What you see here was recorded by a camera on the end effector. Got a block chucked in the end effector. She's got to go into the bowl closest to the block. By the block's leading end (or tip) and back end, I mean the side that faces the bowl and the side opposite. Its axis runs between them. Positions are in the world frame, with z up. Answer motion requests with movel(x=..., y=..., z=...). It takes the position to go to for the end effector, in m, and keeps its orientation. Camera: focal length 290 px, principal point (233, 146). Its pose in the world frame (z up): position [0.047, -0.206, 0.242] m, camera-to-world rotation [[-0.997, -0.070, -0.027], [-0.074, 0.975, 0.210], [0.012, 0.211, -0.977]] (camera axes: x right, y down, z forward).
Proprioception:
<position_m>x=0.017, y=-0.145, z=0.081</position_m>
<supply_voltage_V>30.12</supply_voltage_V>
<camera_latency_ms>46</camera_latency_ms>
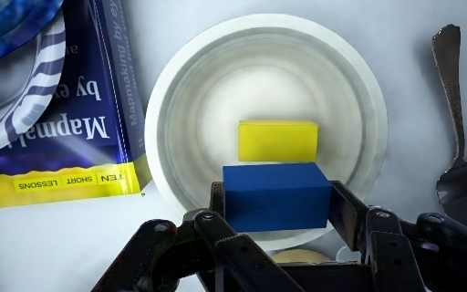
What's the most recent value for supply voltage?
30.12 V
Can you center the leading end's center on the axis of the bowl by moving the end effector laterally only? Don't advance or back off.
movel(x=0.020, y=-0.171, z=0.081)
